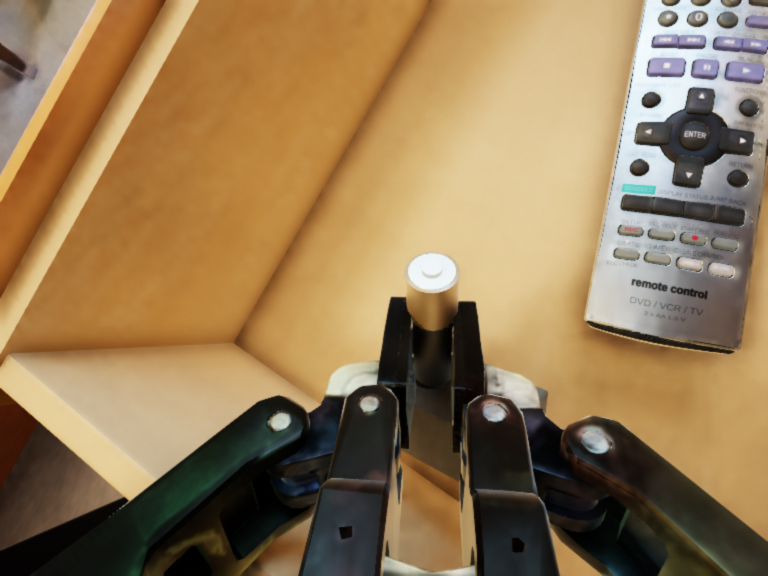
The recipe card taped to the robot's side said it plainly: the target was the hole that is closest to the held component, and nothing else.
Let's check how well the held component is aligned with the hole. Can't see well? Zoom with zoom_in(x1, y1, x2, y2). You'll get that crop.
zoom_in(310, 220, 540, 450)
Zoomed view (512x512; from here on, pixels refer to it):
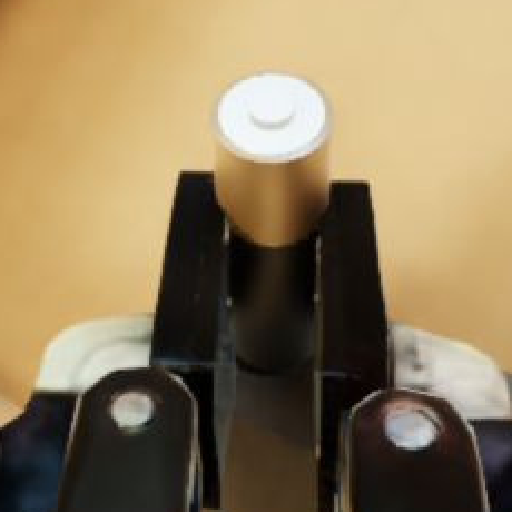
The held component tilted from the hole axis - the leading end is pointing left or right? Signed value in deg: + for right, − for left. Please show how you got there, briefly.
Leading end at [274, 328]
30 mm back along its center line: [272, 207]
If it were straight, that would be at [269, 149]
The difference has a component of 1.5 px right
At about 7.69 px/mm, that's 1.5 / 7.69 = 0.2 mm
Its rear end leans asin(0.2 / 30) = 0° that way
=> 0
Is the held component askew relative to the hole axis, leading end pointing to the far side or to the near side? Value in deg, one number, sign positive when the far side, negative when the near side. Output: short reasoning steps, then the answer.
If it were straight, the held component would be seen about 53° from end-on
It's seen about 30° from end-on
Its rear end leans 53 - 30 = 23° to the near side, so its leading end points to the far side
=> 23
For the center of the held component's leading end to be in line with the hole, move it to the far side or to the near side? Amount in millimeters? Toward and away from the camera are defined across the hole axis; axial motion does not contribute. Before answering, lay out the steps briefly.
Leading end at [274, 328], hole at [272, 343]
Gap along the axis ≈ 2.9 mm
Pushed straight in, it lands at [274, 344]
Its miss has a component of 1.1 px to the near side
Scale that way ≈ 4.18 px/mm
Offset = 1.1 / 4.18 = 0.3 mm
=> 0.3 mm to the far side
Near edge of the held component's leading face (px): [275, 371]
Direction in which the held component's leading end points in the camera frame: [0.08, 0.64, 0.76]
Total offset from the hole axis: 0.4 mm
